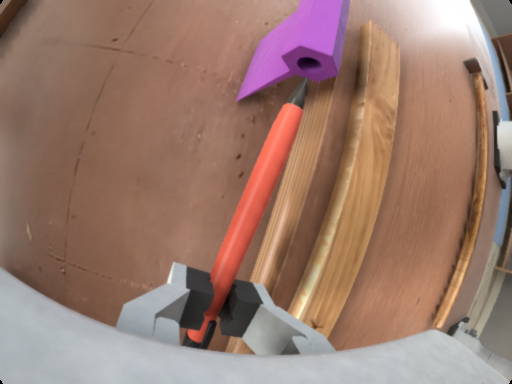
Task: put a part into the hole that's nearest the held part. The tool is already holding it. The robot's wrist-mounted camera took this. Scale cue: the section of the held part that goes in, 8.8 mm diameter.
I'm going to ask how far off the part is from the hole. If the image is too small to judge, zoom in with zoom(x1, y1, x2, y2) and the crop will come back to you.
zoom(260, 20, 390, 150)
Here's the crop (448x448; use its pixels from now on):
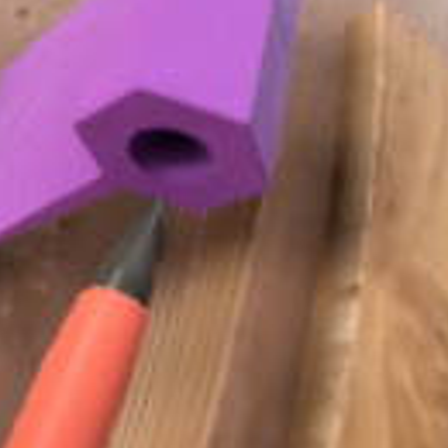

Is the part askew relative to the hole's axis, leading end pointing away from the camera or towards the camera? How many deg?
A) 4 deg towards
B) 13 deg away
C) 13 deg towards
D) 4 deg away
A

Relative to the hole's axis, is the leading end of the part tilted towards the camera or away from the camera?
towards

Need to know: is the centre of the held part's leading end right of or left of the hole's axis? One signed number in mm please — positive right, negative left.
0.1

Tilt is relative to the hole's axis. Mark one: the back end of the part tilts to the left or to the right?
left

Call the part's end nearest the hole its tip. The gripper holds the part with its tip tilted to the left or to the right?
The tip is tilted to the right.

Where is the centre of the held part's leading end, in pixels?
(162, 196)

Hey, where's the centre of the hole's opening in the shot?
(171, 156)

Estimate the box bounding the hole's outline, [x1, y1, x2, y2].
[127, 128, 215, 182]

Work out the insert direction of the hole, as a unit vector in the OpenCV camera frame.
[0.29, -0.96, 0.01]

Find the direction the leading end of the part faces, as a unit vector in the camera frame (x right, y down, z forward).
[0.39, -0.92, -0.08]

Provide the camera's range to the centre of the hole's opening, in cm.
8.6 cm

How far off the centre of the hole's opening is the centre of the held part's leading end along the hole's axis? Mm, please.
5.3 mm

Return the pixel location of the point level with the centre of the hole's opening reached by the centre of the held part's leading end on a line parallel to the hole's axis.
(172, 158)

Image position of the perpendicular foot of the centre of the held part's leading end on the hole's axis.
(161, 193)
